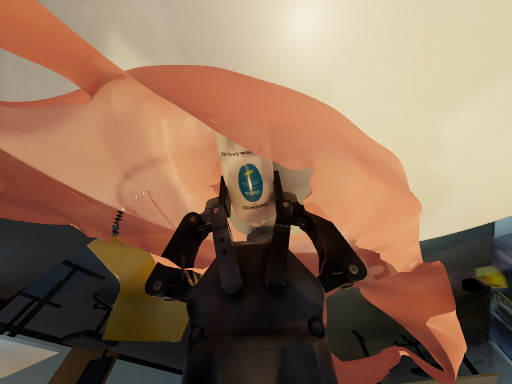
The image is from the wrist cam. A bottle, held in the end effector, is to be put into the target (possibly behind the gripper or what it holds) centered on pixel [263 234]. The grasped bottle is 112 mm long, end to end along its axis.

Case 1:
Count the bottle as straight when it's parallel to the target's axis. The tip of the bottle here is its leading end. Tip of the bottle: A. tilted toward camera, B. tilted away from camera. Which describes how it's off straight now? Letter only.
B
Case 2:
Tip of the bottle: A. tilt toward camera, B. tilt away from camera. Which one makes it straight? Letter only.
A
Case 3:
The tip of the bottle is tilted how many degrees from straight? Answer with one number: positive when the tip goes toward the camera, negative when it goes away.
-9°
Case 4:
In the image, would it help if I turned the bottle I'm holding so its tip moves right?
Yes
